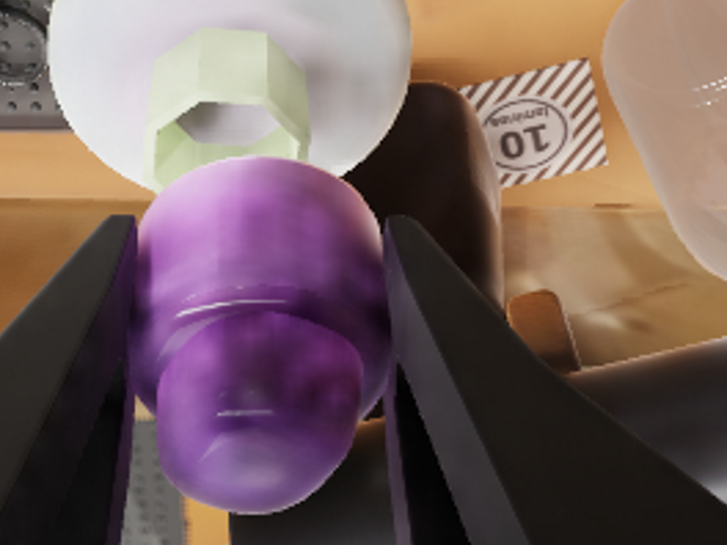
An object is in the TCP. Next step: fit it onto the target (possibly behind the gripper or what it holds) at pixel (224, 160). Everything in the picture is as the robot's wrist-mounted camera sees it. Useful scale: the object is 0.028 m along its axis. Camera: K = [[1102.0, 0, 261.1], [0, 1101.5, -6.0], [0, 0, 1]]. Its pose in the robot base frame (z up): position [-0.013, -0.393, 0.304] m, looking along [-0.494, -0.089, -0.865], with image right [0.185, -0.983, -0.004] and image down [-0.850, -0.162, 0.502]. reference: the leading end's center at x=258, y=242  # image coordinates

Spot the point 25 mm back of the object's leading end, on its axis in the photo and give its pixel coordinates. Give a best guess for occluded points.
x=260, y=438

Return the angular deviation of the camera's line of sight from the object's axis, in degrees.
46 degrees

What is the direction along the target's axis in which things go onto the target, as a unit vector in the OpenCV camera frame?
[0.00, -0.50, 0.86]

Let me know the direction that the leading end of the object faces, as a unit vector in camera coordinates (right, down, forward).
[-0.01, -0.55, 0.83]

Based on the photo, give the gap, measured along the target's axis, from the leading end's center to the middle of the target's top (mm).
16.7 mm

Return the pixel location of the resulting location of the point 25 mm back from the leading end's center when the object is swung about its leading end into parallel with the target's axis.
x=256, y=428

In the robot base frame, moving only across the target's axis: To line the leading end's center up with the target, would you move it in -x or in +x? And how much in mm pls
-x, 2.5 mm

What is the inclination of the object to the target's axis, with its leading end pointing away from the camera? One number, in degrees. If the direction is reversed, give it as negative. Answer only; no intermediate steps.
-3

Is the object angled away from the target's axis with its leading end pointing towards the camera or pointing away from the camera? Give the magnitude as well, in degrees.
towards, 3 degrees

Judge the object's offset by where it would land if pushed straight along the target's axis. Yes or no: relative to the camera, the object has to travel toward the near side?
No

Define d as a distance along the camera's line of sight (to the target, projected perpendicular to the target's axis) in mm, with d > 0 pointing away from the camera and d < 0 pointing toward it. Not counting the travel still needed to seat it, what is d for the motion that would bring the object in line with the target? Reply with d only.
1.9

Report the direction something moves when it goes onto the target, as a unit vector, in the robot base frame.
[0.00, 0.00, -1.00]

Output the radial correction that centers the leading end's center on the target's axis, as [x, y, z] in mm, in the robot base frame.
[-2.5, 4.0, 0.0]

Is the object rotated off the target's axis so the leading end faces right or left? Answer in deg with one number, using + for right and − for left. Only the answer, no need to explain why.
-1

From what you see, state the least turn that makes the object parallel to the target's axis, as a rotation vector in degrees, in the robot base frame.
[-1, 3, 0]
